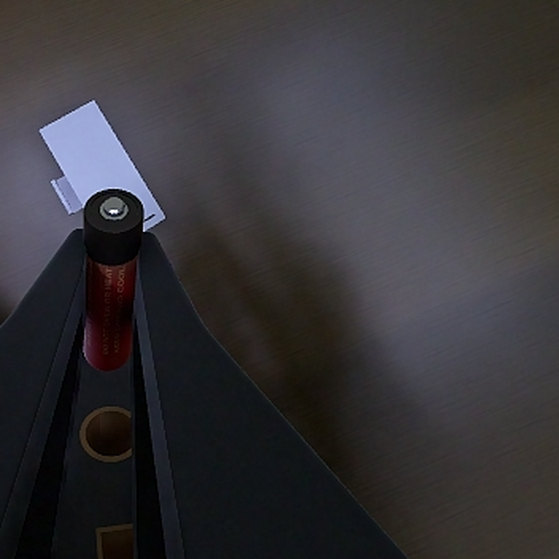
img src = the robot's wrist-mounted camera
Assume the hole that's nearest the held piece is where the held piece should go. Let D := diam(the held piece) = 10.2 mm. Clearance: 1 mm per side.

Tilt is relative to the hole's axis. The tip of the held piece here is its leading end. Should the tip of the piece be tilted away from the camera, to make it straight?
No
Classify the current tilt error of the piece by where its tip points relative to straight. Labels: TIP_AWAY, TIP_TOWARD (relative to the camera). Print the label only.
TIP_AWAY
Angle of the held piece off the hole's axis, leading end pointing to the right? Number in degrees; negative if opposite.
0.4
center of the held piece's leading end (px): (107, 349)
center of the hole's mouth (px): (111, 432)
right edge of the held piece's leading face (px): (131, 350)
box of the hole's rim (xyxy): [85, 410, 136, 456]
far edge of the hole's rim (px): (112, 410)
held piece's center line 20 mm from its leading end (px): (110, 292)
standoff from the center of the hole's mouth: 28 mm
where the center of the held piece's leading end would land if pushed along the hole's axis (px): (101, 443)
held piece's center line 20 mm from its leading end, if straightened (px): (112, 272)
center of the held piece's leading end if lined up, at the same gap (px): (118, 339)
